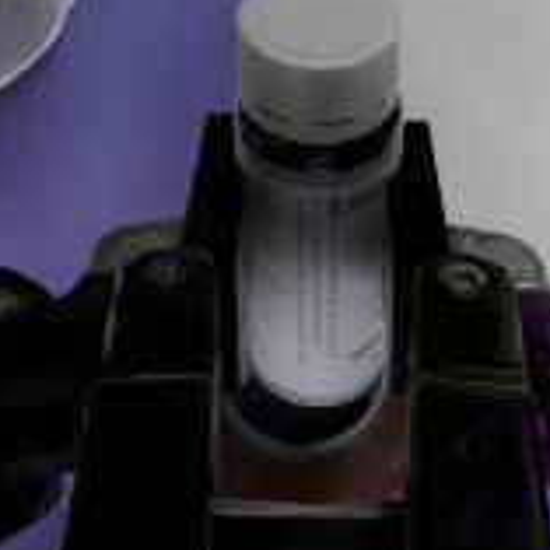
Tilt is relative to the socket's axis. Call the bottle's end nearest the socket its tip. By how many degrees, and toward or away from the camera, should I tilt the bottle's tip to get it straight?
7 degrees, away from the camera.

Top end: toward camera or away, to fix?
toward

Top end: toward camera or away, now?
away

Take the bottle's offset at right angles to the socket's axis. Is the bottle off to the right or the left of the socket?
It's off to the right.

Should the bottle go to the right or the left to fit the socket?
It should go to the left.

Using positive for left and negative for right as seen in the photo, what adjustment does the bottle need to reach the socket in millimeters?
+2.3 mm
